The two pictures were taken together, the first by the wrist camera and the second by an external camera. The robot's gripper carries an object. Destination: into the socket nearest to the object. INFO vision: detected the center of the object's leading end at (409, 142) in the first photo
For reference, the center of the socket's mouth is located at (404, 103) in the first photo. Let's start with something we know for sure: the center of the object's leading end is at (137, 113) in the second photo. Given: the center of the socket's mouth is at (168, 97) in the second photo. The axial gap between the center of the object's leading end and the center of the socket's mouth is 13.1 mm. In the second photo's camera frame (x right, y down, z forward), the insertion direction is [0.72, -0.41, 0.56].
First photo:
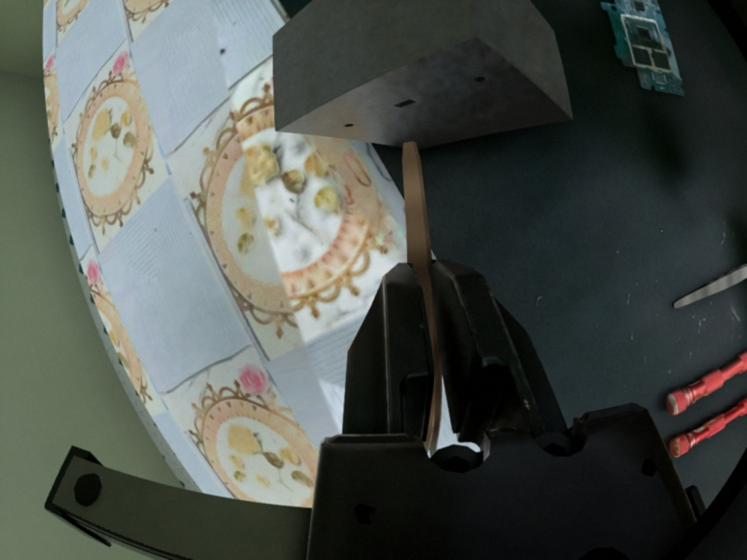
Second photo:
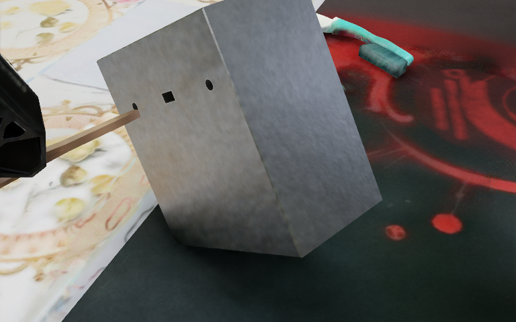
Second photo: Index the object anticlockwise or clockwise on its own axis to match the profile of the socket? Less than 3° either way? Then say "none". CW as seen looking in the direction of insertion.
Anticlockwise
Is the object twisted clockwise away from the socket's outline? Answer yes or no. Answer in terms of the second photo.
Yes
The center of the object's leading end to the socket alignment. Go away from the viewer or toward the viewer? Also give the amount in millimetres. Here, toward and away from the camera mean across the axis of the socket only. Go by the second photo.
0.5 mm toward
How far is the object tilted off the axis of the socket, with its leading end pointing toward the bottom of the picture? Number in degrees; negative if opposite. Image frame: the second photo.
-1
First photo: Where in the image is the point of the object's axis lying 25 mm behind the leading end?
(416, 221)
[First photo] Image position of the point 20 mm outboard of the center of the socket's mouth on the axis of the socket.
(411, 163)
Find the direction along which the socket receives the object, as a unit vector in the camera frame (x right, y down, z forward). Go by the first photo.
[-0.09, -0.99, -0.14]
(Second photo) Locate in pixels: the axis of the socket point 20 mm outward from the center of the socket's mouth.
(119, 118)
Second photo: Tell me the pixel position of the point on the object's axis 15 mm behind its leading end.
(98, 130)
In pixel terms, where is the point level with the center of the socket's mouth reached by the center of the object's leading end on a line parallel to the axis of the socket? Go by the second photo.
(168, 99)
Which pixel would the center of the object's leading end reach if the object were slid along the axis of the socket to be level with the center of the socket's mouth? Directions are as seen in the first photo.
(405, 104)
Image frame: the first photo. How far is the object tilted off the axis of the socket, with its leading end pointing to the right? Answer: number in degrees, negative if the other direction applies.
0
